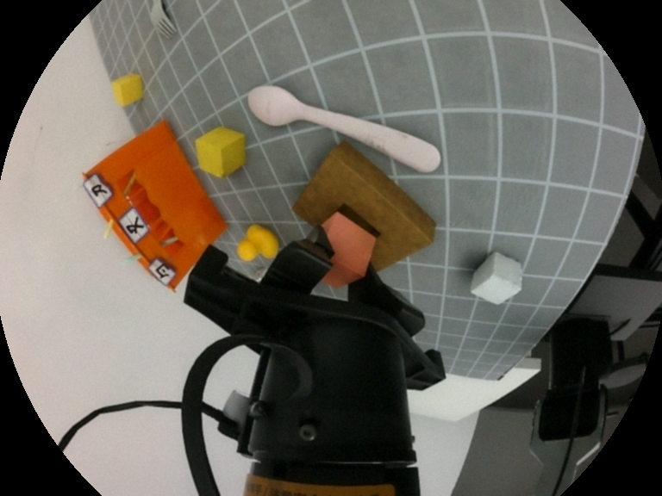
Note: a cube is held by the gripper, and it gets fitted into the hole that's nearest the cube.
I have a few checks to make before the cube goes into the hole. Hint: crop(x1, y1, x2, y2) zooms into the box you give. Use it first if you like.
crop(300, 150, 430, 280)
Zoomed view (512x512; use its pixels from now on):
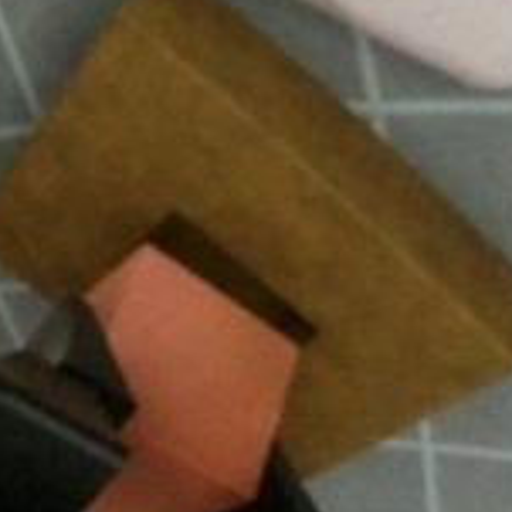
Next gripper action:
Tilt the cube's tail end 9° to the left and 3° toward the viewer, pivoting on its leading end. Turn it 3° anticlockwise, as seen from its tail end. Shift the cube 3 mm to the right and 6 mm away from the viewer. Then push it straight in.
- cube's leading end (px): (172, 333)
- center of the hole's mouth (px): (198, 314)
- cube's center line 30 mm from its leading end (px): (128, 462)
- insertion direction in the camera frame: [0.42, -0.69, 0.59]
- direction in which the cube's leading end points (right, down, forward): [0.29, -0.79, 0.54]
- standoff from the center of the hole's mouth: 13 mm
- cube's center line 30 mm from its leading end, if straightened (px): (106, 445)
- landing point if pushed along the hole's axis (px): (196, 292)
